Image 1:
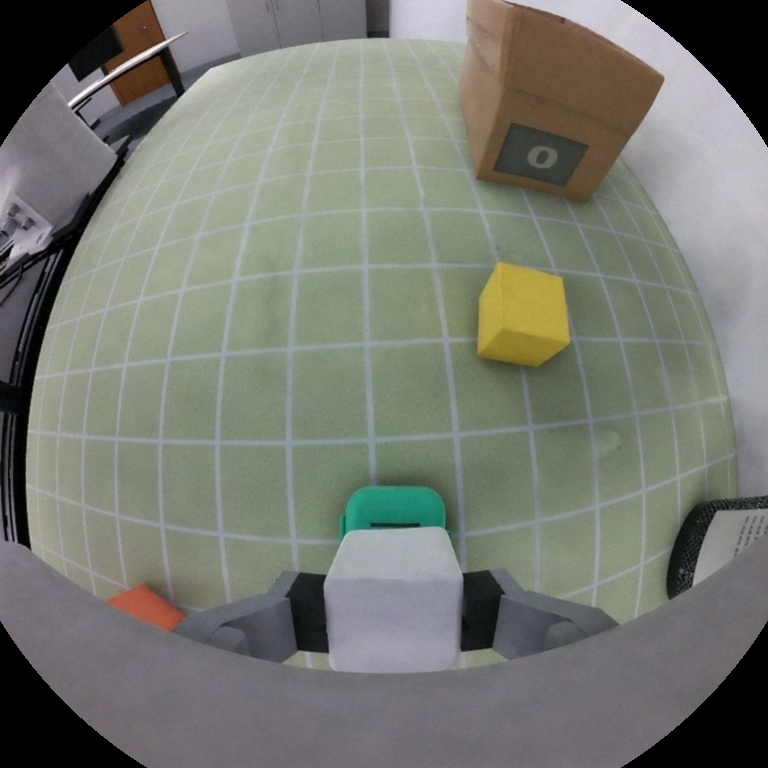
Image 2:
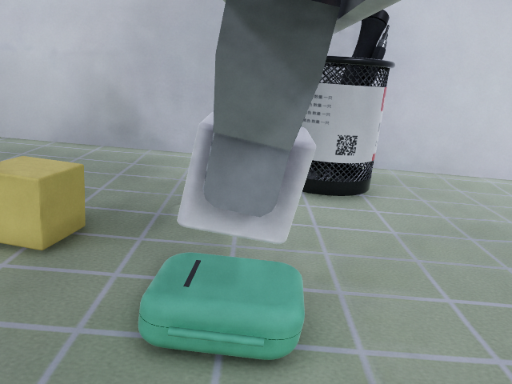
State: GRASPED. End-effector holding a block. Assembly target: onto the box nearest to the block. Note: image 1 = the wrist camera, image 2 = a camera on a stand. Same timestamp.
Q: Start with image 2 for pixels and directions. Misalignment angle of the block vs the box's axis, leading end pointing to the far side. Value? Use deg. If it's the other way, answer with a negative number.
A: 1
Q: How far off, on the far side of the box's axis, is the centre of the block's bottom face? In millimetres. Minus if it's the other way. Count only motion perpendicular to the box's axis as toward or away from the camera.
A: -0.4
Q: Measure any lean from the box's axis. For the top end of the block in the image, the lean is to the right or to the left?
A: right
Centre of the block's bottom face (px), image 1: [396, 573]
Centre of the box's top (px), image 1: [395, 555]
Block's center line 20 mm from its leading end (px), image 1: [398, 602]
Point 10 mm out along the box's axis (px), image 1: [395, 563]
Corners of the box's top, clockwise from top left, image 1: [349, 498], [441, 498], [437, 604], [349, 605]
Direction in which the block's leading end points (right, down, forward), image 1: [0.01, 0.17, 0.99]
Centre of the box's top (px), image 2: [229, 276]
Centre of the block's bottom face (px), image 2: [234, 217]
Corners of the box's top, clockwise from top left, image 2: [174, 247], [297, 261], [300, 313], [144, 295]
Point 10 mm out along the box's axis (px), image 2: [231, 248]
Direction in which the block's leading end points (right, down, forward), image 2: [-0.18, 0.94, 0.29]
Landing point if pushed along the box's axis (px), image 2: [229, 276]
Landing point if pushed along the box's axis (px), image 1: [394, 555]
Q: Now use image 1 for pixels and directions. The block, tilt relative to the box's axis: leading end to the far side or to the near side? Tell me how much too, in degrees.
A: 5° to the near side
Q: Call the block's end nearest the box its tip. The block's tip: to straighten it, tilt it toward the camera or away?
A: Away, by 5°.
